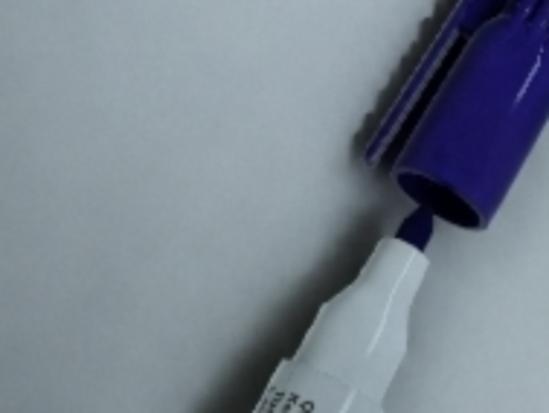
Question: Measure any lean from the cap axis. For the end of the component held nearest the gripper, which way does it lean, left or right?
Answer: right
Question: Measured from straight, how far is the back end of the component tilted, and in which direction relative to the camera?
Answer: 4.5°, toward the camera
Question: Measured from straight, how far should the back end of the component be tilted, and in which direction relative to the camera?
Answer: 4.5°, away from the camera
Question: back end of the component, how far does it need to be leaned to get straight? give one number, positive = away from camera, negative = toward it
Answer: +4.5°
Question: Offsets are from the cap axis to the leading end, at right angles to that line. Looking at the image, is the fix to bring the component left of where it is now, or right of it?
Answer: The fix is to bring it right.
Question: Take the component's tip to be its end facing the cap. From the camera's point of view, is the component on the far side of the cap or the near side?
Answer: The near side
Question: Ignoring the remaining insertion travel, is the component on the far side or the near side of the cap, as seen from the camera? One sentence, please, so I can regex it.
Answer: It is on the near side.
